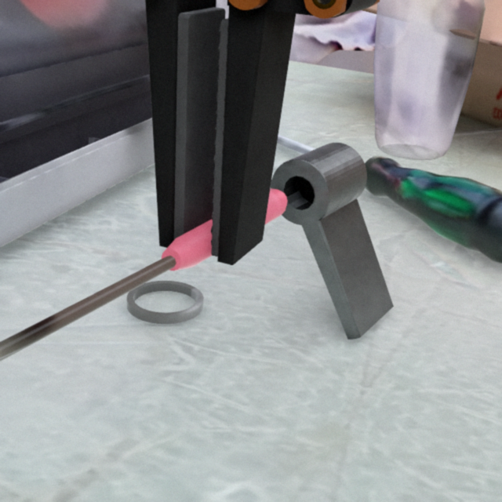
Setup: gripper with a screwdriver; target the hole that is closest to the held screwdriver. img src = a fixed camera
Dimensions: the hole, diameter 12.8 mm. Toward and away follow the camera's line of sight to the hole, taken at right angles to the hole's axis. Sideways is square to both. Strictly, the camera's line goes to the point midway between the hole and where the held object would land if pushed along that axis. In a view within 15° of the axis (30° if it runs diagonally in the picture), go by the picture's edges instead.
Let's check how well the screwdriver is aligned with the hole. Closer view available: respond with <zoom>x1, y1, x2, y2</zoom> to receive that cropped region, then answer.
<zoom>250, 150, 350, 250</zoom>
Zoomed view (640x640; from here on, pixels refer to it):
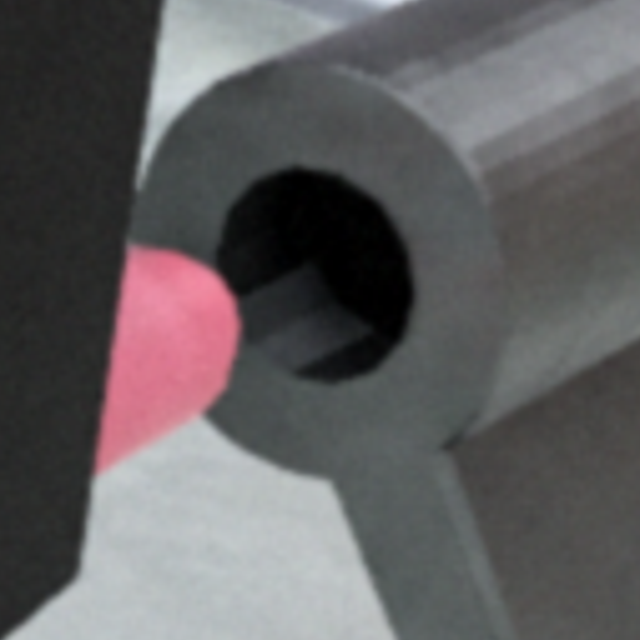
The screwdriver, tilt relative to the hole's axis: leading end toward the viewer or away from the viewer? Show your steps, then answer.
Leading end at (180, 320)
10 mm back along its center line: (102, 361)
If it were straight, that would be at (82, 368)
The difference has a component of 20.2 px toward the viewer
At about 15.59 px/mm, that's 20.2 / 15.59 = 1.3 mm
Its tail end leans asin(1.3 / 10) = 7° that way, so its leading end points away from the viewer
Final answer: Away
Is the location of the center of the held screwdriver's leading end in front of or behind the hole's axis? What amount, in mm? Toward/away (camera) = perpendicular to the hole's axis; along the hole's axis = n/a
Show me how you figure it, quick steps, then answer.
Leading end at (180, 320), hole at (314, 276)
Gap along the axis ≈ 15.8 mm
Pushed straight in, it lands at (323, 249)
Its miss has a component of 20.6 px toward the viewer
Scale that way ≈ 14.95 px/mm
Offset = 20.6 / 14.95 = 1.4 mm
Final answer: 1.4 mm in front
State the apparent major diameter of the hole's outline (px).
225
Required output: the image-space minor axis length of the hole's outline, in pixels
186
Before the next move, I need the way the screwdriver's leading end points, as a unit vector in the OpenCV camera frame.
[0.44, -0.27, 0.86]
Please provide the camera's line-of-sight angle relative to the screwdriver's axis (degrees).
27
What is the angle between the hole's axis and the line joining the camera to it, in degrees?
33
